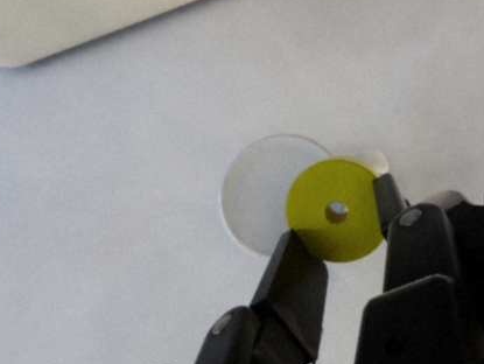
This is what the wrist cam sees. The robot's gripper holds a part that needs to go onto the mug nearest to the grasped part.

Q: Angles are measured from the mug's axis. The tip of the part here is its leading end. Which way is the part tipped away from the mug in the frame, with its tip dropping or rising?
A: rising
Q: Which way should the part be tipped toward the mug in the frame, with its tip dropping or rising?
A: dropping
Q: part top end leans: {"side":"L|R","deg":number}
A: {"side":"L","deg":8.7}
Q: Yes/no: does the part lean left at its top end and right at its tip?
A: yes
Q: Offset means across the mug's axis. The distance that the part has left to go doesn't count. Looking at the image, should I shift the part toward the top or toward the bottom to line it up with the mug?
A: Shift it toward the top of the image.
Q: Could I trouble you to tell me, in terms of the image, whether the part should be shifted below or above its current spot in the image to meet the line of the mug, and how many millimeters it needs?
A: Above, 9.3 mm
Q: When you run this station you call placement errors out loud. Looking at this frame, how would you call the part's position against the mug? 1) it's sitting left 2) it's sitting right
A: 2
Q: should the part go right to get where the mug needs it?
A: no
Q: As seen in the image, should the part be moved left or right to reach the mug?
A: Left
